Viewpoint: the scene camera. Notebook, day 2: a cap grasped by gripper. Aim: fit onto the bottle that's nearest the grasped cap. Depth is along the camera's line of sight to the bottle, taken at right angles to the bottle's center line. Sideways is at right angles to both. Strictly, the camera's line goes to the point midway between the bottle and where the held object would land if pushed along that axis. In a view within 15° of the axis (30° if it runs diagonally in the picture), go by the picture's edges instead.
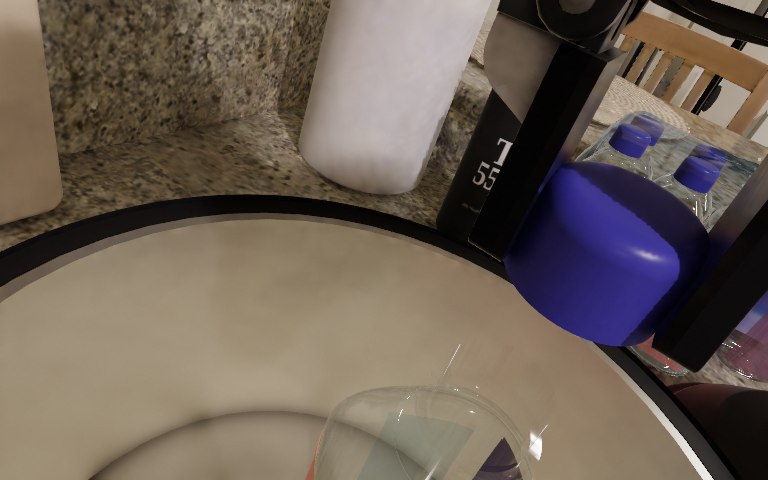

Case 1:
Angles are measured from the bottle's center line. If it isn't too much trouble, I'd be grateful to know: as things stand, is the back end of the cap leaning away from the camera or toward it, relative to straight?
Toward

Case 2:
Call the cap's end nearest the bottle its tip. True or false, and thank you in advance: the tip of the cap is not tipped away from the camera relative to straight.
False

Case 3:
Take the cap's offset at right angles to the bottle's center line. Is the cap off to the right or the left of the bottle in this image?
The right

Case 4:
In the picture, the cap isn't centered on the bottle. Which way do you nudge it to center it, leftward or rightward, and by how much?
Leftward, 1.8 mm

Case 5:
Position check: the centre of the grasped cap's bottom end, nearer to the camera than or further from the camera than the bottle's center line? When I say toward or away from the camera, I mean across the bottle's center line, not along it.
Further

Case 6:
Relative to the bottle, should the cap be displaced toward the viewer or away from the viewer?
Toward the viewer

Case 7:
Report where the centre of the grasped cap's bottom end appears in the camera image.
(578, 282)

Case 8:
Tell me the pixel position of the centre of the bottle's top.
(503, 381)

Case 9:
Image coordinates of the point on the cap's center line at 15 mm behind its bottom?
(619, 223)

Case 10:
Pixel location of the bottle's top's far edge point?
(522, 352)

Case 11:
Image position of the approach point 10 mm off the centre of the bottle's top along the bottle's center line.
(522, 351)

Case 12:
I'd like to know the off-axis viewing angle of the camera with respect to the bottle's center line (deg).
49

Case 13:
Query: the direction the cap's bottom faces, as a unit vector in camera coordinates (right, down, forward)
[-0.26, 0.75, 0.61]

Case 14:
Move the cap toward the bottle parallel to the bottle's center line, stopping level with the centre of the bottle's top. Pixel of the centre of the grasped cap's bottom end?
(512, 382)

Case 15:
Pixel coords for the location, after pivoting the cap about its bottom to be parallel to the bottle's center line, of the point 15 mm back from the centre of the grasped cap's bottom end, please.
(620, 220)
